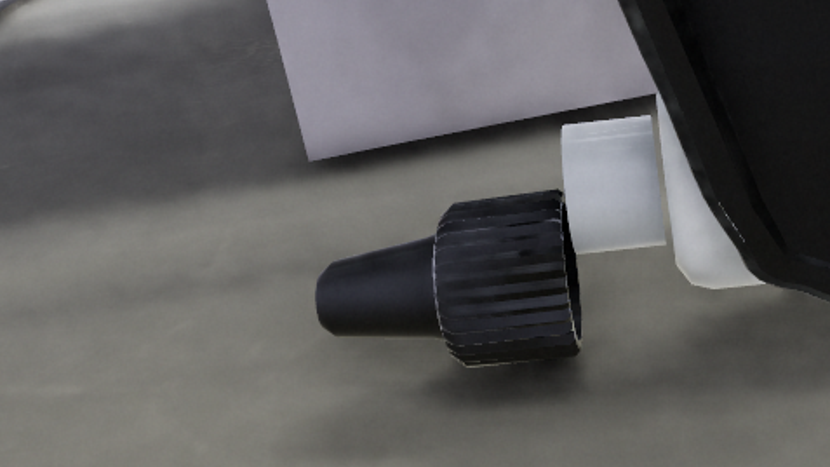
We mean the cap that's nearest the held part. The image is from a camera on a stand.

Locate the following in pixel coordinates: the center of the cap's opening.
(571, 269)
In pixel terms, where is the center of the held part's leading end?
(570, 189)
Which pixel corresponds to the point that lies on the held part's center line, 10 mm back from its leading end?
(677, 177)
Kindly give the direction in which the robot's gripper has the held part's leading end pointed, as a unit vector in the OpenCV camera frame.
[-0.99, 0.12, 0.05]
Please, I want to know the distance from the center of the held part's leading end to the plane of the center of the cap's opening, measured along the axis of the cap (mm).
1.0
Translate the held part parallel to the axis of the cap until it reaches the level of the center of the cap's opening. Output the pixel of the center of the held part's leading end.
(559, 190)
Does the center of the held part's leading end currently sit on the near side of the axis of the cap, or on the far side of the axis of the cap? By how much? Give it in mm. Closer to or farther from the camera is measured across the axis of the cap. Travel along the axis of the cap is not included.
3.2 mm to the near side
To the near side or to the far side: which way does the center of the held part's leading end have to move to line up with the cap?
far side
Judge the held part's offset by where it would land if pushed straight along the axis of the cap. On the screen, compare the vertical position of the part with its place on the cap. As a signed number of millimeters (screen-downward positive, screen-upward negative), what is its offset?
-7.3 mm
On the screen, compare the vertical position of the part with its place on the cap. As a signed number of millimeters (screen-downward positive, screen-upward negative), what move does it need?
+7.3 mm
